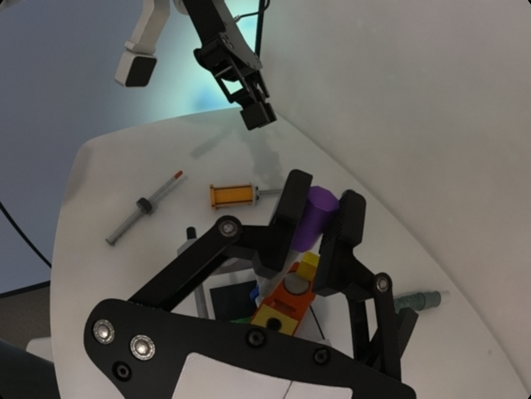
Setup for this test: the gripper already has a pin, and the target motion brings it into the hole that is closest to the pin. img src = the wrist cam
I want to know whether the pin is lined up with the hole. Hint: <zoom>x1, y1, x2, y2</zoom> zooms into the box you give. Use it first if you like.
<zoom>210, 250, 320, 360</zoom>
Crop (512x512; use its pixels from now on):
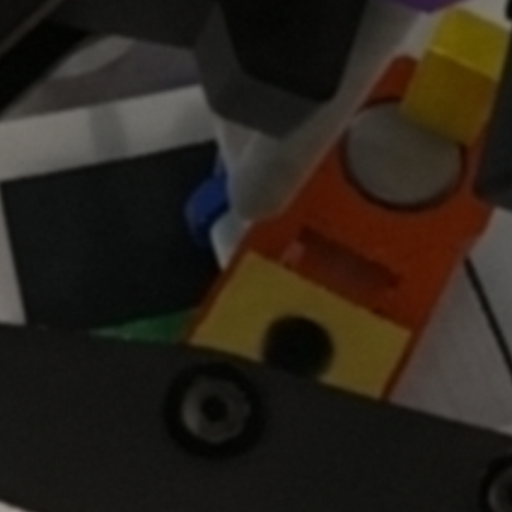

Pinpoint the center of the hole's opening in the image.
[297, 349]

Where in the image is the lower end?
[249, 204]

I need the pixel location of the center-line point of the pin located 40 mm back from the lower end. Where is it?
[362, 29]

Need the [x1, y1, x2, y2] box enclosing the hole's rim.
[261, 316, 331, 381]

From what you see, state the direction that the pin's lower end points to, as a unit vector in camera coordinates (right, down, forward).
[-0.28, 0.73, 0.62]

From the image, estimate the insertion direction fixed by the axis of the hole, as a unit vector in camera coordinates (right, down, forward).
[-0.09, 0.72, 0.69]

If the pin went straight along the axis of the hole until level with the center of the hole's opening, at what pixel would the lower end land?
[244, 225]

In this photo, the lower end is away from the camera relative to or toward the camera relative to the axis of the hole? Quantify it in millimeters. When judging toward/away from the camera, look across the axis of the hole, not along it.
Away, 14.3 mm

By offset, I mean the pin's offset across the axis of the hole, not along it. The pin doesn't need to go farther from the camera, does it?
No, it doesn't.

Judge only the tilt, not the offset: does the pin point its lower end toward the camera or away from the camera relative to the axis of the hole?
Toward

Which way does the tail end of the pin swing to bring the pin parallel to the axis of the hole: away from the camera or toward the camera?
Toward

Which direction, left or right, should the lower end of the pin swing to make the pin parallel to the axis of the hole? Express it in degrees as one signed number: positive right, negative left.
9

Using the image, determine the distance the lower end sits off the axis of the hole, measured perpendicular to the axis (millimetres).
18.4 mm
